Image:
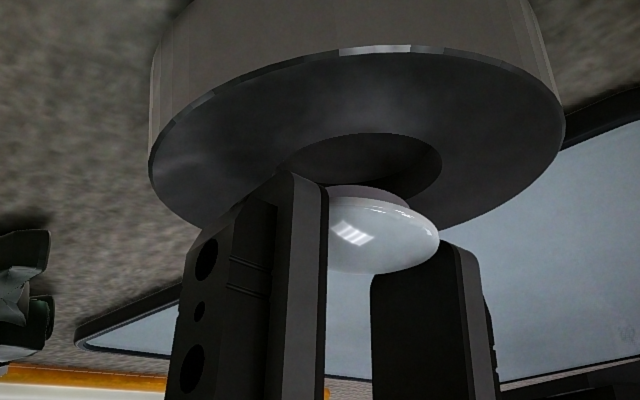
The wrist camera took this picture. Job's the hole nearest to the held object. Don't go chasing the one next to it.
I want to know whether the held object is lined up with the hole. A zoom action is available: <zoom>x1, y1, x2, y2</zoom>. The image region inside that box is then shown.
<zoom>180, 30, 500, 350</zoom>
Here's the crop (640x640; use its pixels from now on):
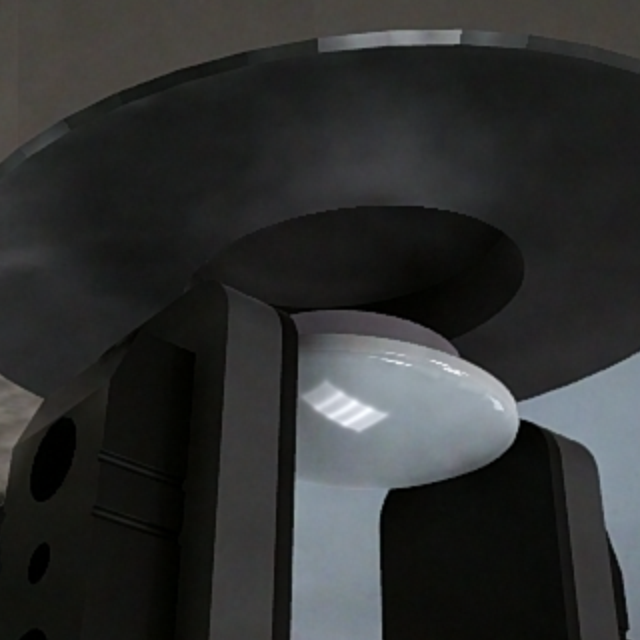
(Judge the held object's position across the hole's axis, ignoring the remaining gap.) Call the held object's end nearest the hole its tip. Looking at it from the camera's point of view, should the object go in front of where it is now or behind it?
front
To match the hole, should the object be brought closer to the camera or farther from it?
Closer
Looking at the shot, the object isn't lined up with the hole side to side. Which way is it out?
Left
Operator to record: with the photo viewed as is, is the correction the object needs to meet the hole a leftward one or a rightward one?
Rightward
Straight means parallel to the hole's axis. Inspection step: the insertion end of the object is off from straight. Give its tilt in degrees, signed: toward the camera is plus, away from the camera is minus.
-2°
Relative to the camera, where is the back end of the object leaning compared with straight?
Toward the camera
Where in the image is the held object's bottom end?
(352, 359)
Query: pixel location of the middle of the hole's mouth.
(353, 294)
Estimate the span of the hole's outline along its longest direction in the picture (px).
345 px
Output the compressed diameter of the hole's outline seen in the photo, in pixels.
155 px
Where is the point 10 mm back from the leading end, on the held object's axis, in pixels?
(344, 463)
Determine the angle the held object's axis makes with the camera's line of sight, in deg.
65°
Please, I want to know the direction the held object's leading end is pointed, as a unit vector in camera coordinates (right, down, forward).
[0.10, -0.90, 0.43]
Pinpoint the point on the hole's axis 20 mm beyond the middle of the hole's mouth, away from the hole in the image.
(379, 510)
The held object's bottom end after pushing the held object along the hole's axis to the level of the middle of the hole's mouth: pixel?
(347, 312)
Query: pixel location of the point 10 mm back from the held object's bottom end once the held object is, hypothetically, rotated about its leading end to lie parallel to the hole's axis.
(365, 464)
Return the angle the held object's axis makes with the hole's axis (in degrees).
11°
